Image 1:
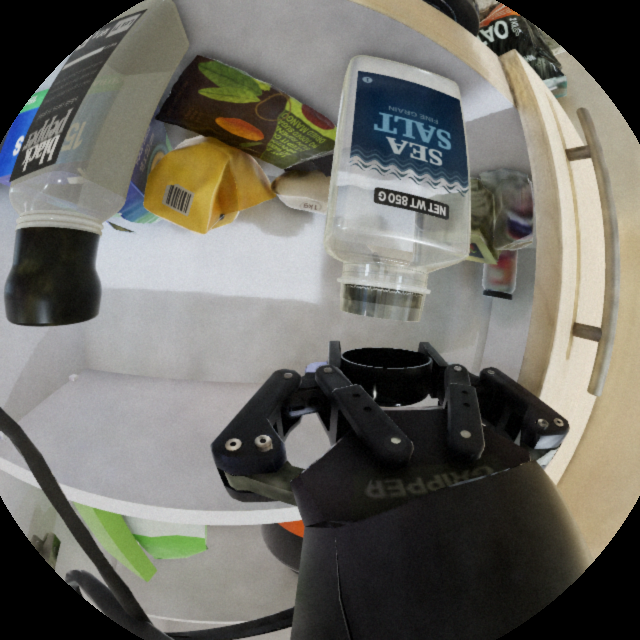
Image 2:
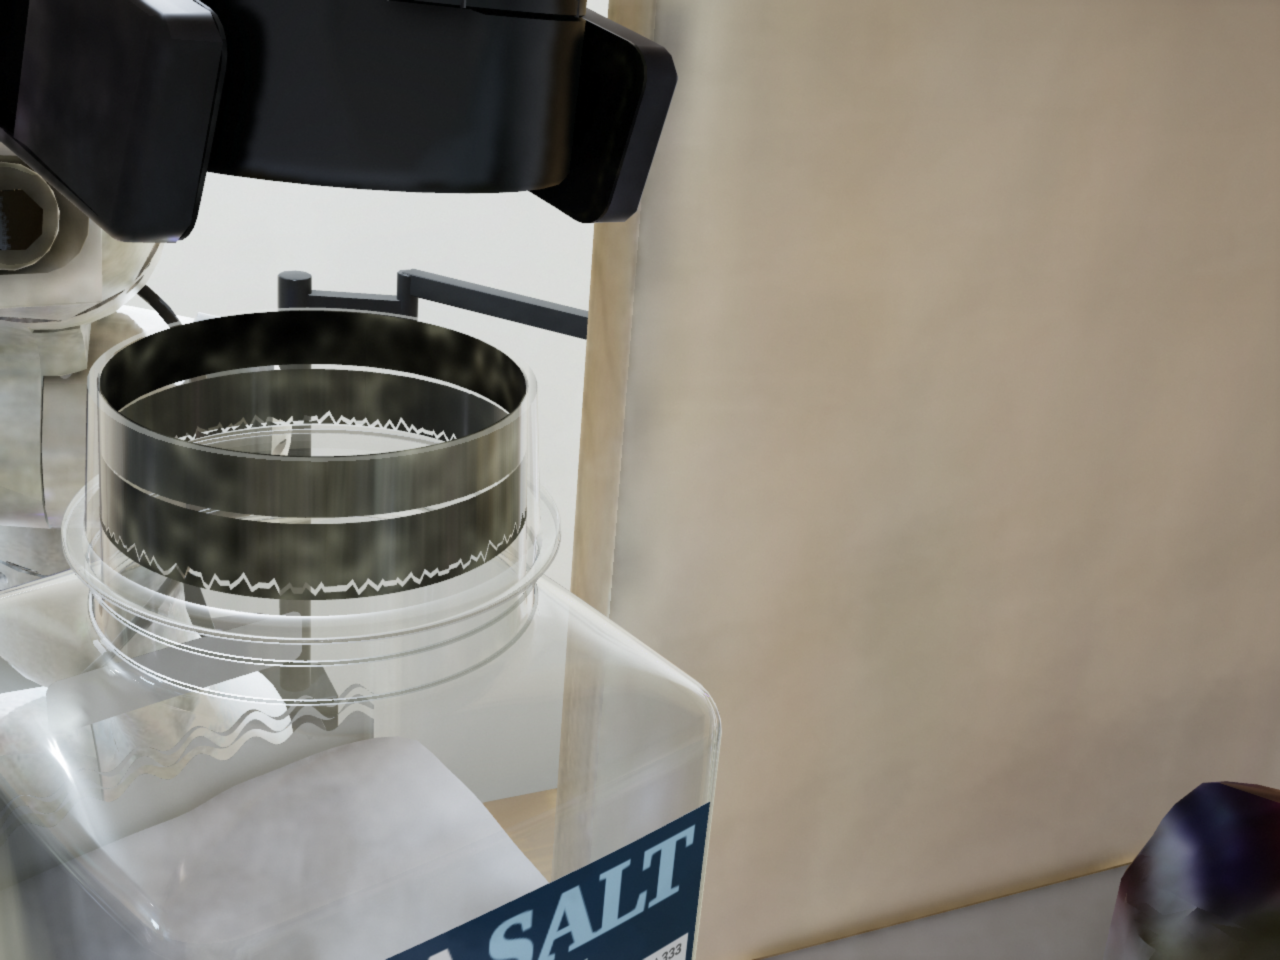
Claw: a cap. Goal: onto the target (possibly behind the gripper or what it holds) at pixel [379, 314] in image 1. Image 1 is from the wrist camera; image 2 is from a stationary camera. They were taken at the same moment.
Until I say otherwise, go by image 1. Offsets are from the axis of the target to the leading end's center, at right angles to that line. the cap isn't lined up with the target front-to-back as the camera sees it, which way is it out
forward, toward the camera
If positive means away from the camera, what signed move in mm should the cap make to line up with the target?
+6.1 mm
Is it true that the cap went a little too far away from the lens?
No
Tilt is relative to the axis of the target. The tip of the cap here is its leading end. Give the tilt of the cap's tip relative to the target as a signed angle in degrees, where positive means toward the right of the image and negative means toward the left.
-6.1°
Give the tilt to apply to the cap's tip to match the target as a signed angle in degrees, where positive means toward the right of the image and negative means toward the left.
+6.1°
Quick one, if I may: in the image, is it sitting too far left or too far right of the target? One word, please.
right
